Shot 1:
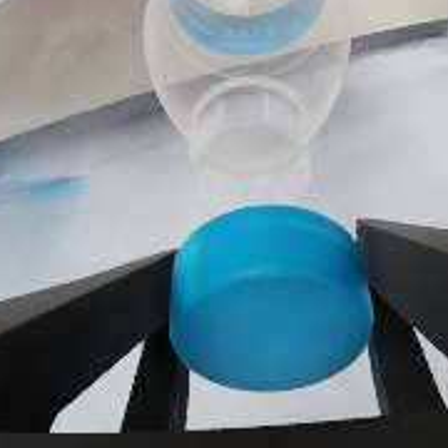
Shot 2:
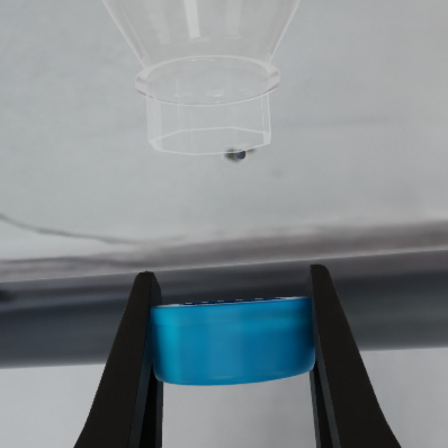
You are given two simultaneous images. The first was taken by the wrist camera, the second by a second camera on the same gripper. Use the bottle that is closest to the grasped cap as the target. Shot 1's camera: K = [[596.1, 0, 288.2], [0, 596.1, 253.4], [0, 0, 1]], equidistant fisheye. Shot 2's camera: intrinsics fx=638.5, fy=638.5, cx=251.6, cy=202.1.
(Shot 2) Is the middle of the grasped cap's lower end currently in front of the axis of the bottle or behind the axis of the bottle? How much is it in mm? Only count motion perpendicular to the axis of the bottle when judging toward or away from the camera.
2.8 mm in front
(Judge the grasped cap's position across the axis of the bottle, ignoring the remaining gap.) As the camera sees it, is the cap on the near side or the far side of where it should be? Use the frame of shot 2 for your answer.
the near side
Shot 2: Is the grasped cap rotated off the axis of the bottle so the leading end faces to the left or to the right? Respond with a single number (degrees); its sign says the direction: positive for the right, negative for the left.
0
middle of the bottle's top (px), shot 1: [251, 169]
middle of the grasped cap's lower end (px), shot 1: [268, 275]
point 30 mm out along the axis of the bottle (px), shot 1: [255, 272]
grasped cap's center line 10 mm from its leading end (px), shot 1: [271, 321]
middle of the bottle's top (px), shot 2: [211, 142]
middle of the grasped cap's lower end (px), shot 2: [231, 301]
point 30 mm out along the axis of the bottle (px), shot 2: [219, 283]
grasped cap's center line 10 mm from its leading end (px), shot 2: [234, 352]
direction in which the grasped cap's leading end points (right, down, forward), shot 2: [-0.06, -0.99, 0.13]
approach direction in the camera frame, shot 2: [-0.06, -0.99, 0.12]
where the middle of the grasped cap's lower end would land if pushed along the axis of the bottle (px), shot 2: [222, 138]
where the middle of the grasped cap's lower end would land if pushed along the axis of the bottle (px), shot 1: [261, 158]
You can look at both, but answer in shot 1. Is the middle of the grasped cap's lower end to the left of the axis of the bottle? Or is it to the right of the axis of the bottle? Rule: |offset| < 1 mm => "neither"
right
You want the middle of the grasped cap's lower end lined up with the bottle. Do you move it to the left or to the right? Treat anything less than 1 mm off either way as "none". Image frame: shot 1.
left
